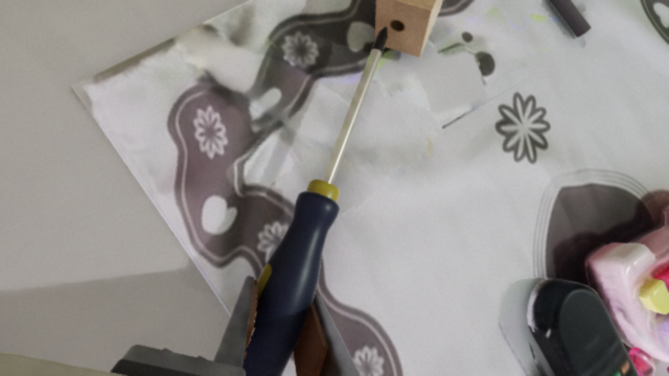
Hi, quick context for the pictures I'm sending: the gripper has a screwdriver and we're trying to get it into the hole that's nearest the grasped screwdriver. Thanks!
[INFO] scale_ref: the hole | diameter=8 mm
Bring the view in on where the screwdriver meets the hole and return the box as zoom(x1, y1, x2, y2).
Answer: zoom(320, 0, 430, 110)
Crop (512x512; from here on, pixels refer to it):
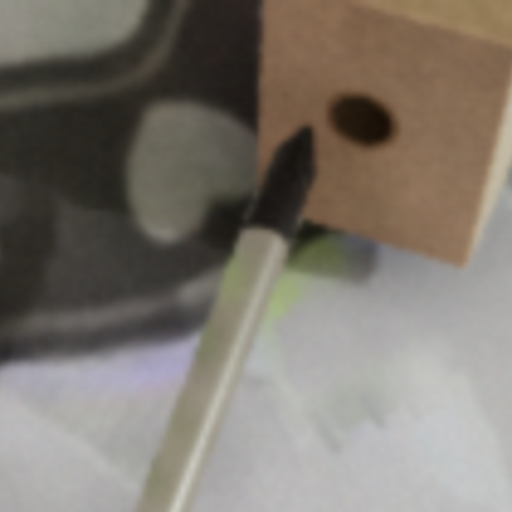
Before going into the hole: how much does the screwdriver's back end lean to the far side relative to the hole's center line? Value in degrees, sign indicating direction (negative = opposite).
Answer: -1
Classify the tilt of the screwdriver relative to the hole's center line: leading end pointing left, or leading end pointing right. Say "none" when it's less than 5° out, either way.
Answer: none
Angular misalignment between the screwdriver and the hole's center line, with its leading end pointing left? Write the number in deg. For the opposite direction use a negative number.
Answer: 3
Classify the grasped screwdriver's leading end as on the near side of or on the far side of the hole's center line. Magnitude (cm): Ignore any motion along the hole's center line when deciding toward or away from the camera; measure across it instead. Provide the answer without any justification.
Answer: near side, 0.3 cm
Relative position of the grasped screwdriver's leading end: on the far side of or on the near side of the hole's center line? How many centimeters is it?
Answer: near side, 0.3 cm
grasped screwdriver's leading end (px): [307, 129]
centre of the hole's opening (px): [362, 120]
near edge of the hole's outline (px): [372, 100]
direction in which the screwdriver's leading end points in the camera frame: [0.35, -0.92, 0.19]
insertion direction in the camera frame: [0.40, -0.90, 0.17]
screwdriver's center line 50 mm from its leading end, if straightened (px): [151, 474]
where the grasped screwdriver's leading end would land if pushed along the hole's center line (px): [326, 87]
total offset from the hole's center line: 0.6 cm
